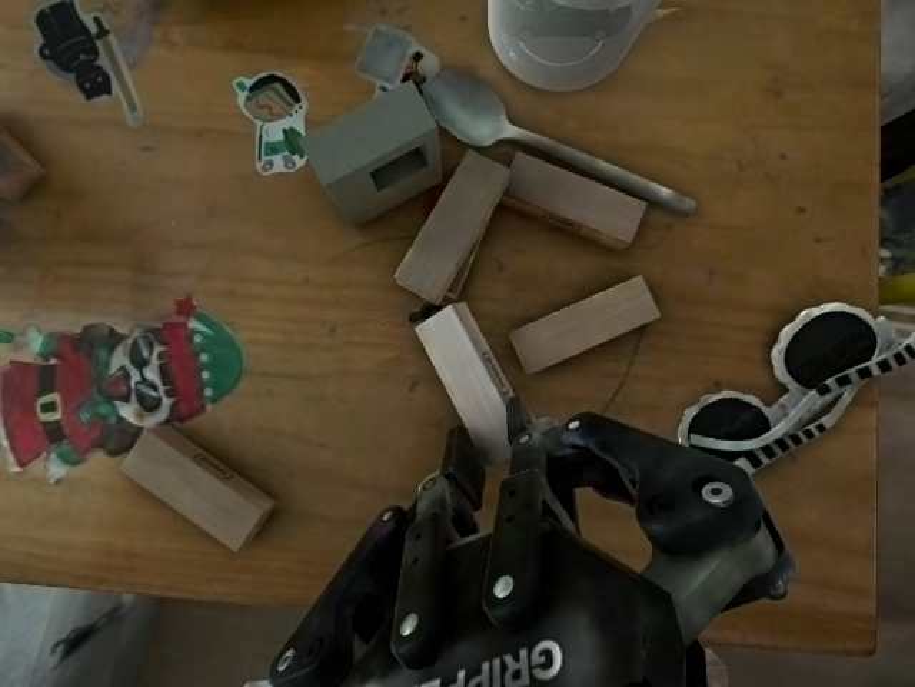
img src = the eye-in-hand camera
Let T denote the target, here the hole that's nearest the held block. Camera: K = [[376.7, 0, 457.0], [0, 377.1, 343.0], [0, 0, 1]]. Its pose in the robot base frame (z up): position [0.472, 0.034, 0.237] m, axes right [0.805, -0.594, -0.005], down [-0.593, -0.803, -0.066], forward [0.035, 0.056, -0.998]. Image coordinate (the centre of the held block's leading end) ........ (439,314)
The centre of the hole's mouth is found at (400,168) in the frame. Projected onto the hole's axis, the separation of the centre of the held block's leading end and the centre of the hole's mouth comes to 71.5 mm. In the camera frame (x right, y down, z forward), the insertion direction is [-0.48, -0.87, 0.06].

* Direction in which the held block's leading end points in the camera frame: [-0.47, -0.88, 0.08]
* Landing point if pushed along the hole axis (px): (371,190)
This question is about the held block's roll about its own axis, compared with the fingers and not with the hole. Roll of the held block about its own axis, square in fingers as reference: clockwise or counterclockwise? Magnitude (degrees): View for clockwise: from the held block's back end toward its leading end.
Counterclockwise, 15°
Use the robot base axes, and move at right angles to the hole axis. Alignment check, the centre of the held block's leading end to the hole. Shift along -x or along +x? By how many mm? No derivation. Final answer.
+x, 17.5 mm
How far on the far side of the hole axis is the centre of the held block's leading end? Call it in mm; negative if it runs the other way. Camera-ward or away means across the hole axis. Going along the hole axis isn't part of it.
4.2
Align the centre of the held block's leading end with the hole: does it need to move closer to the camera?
Yes
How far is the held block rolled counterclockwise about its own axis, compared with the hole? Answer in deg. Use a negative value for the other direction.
31
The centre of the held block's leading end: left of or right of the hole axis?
Left
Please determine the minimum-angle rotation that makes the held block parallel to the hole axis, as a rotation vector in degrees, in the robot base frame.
[1, 0, 1]
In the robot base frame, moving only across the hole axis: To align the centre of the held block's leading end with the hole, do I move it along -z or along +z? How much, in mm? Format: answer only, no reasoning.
+z, 5.5 mm
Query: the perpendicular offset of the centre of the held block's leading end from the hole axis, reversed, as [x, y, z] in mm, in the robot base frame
[17.5, -2.4, 5.5]
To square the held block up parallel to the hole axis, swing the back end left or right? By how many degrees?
Right, 1°
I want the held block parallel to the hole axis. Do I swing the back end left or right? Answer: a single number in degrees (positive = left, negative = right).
-1
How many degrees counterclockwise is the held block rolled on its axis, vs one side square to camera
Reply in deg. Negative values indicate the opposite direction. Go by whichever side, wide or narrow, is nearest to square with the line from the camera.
30
